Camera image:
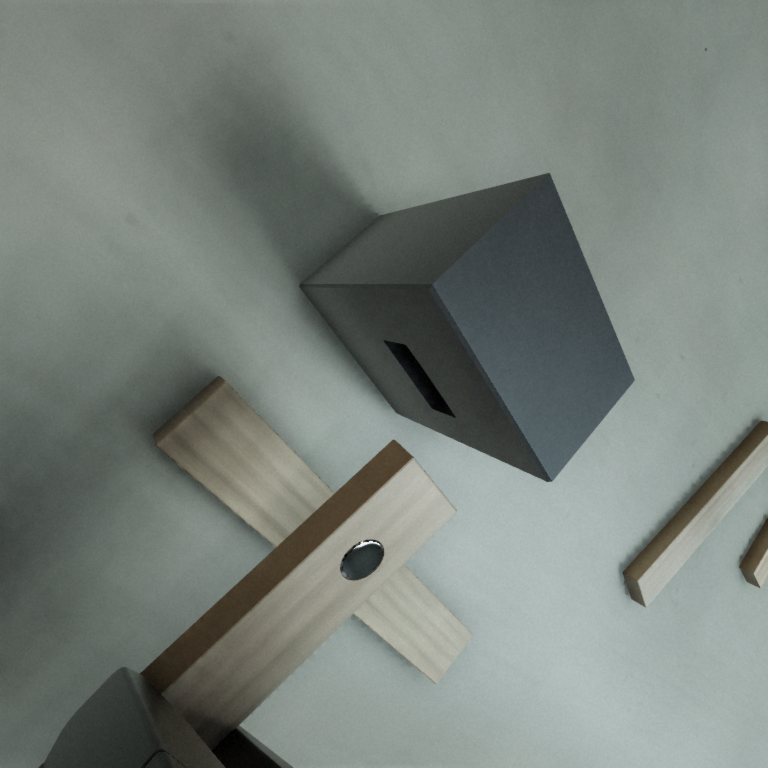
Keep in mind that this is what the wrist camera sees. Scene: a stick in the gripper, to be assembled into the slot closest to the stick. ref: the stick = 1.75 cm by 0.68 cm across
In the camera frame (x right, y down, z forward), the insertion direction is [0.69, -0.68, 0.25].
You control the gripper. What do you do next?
Swing the stick's tail end 4° right and 7° toward the camera, pivoting on its leading end. Turn it 8° counterclockwise, as seen from its tail end. Move the stick 12.8 mm left and 4.8 mm away from the camera. Then push it straight in.

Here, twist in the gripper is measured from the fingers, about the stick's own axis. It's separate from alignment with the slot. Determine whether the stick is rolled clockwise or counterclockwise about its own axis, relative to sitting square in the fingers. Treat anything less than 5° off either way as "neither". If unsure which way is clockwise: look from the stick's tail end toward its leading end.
clockwise
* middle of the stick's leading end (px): [427, 475]
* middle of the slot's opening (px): [420, 379]
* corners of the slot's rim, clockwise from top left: [382, 339], [406, 344], [457, 418], [432, 408]
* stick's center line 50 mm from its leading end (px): [199, 692]
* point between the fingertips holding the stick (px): [167, 717]
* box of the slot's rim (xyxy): [382, 339, 457, 418]
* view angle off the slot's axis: 72°
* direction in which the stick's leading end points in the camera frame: [0.74, -0.66, 0.13]
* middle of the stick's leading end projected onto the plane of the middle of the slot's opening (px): [476, 421]
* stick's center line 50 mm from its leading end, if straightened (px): [200, 725]
